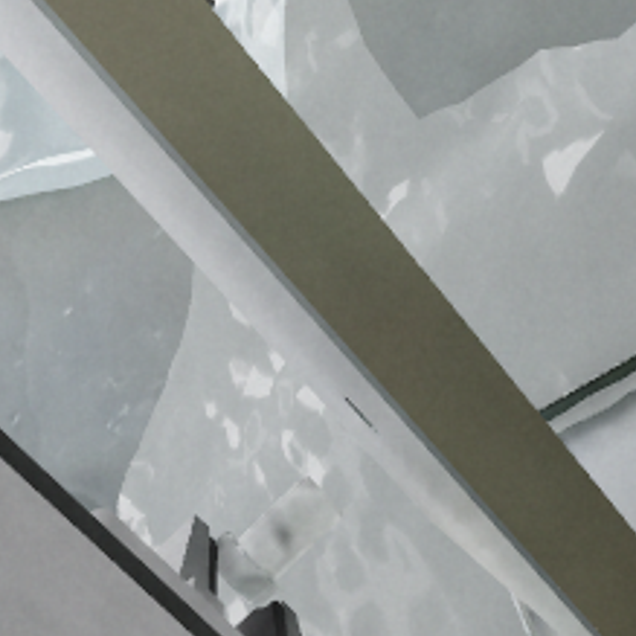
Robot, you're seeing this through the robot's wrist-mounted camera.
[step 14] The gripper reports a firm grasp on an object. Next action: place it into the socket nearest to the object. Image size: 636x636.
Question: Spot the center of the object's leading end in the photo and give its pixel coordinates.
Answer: (325, 494)

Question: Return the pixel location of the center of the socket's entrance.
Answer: (364, 417)

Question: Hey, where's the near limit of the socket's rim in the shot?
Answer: (365, 416)

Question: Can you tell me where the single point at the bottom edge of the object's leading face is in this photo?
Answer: (345, 514)

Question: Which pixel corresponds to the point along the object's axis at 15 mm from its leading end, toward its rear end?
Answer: (269, 547)

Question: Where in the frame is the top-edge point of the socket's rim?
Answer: (343, 395)

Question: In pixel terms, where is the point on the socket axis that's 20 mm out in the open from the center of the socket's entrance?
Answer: (287, 492)

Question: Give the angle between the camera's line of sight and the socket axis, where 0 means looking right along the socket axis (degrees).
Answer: 86

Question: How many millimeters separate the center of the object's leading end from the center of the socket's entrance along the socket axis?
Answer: 15.0 mm

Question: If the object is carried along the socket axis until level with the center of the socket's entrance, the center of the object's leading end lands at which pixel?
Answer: (383, 439)

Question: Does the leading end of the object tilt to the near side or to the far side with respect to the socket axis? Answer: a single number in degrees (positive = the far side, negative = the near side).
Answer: 2

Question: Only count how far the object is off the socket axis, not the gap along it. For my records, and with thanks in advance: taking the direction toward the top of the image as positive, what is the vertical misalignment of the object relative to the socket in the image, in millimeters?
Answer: -5.4 mm

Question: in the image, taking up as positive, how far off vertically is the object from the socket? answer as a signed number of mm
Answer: -5.4 mm

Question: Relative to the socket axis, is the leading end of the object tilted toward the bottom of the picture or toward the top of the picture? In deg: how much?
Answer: 0°
